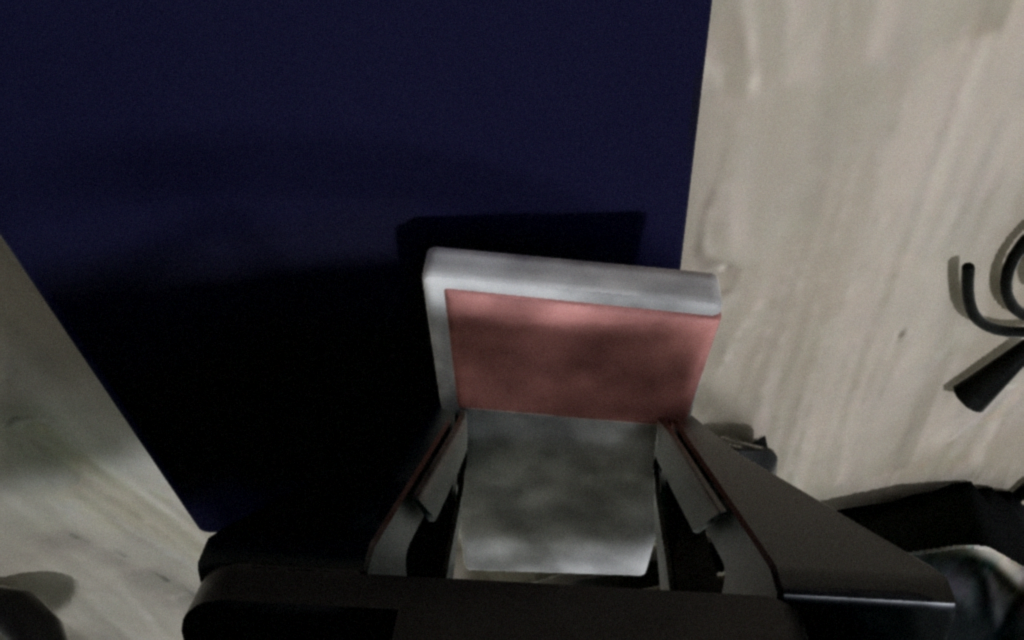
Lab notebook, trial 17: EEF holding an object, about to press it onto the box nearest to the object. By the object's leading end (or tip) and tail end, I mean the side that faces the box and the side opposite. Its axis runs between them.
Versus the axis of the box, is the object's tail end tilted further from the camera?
no
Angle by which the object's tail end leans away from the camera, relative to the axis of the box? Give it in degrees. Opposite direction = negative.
-7
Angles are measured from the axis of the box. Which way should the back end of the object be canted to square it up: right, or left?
It should be canted right.
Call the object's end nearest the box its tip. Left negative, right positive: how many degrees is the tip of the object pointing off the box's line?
15°
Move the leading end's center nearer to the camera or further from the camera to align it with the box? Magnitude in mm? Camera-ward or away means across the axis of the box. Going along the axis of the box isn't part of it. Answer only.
nearer, 18.4 mm
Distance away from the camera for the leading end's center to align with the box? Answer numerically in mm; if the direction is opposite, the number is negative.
-18.4
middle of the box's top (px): [408, 324]
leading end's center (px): [569, 422]
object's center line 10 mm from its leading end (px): [568, 461]
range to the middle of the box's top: 18.2 cm
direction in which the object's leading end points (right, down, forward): [0.07, -0.71, 0.70]
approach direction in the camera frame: [-0.21, -0.75, 0.63]
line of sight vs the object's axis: 52 degrees
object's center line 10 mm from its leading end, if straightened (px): [581, 463]
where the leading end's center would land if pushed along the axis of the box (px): [546, 345]
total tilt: 17 degrees
